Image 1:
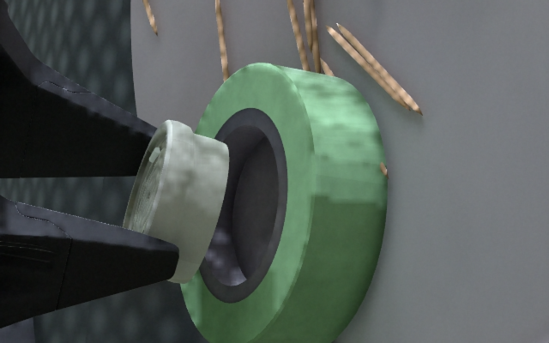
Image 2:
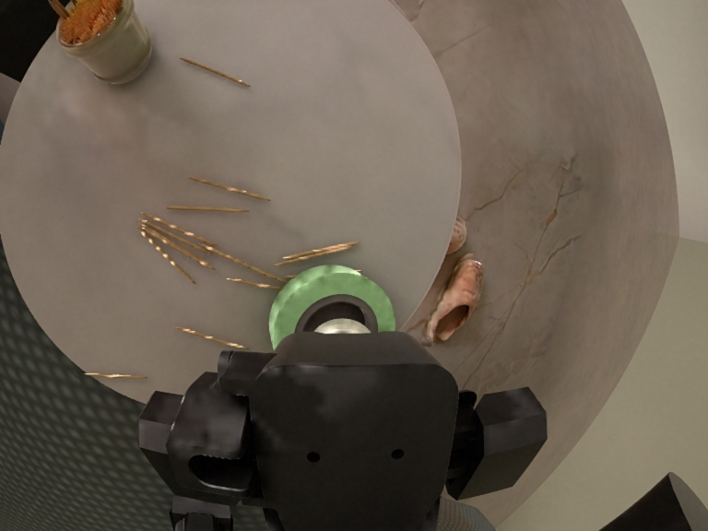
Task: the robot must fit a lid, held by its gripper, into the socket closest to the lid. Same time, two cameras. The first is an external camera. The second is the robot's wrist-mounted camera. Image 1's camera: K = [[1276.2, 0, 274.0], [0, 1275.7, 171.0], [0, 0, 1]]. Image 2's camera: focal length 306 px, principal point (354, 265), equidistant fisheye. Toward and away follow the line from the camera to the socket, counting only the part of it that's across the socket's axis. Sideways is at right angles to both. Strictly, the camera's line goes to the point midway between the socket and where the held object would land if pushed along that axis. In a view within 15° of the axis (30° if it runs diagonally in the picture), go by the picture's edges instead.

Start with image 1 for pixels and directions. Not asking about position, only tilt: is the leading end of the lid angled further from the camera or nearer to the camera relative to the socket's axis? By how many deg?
nearer, 14°

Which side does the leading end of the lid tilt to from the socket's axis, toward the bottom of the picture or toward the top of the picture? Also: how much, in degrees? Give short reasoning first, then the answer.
Leading end at (202, 213)
20 mm back along its center line: (143, 195)
If it were straight, that would be at (145, 205)
The difference has a component of 9.8 px toward the top of the picture
At about 3.2 px/mm, that's 9.8 / 3.2 = 3.1 mm
Its tail end leans asin(3.1 / 20) = 9° that way, so its leading end points toward the bottom of the picture
Final answer: down, 9°

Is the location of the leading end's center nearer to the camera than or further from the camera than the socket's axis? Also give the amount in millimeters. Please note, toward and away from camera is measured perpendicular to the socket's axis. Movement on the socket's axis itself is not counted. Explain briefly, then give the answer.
Image 1: leading end at (202, 213), socket at (237, 204)
Image 2: leading end at (341, 349), socket at (337, 336)
Let g be the gap along the axis, d the offset away from image 1's camera, and s the offset downward in image 1
s ≈ 4.1 mm
In image 1 it looks 10.6 mm out along the axis: 0.89 g + 0.46 d = 10.6
In image 2 it looks -2.8 mm across the axis (right is positive): -0.99 d + 0.14 s = -2.8
Solving: g = 10.1 mm, d = 3.4 mm
Final answer: further, 3.4 mm

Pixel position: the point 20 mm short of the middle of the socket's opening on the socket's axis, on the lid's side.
(181, 197)

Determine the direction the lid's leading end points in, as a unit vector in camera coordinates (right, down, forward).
[0.92, 0.28, 0.25]

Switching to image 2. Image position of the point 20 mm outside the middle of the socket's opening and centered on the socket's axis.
(346, 348)

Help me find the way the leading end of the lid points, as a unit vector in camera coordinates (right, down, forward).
[-0.06, -0.25, 0.97]

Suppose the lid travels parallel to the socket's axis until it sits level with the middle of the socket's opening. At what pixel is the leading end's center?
(337, 342)

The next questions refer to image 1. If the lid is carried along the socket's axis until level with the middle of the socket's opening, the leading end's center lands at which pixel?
(231, 216)

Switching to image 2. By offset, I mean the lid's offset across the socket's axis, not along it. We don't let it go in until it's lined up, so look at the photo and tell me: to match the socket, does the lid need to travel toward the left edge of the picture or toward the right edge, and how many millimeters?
Toward the right edge, 2.7 mm

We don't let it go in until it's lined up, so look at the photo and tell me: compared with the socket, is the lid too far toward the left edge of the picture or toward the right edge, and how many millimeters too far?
Toward the left edge, 2.7 mm
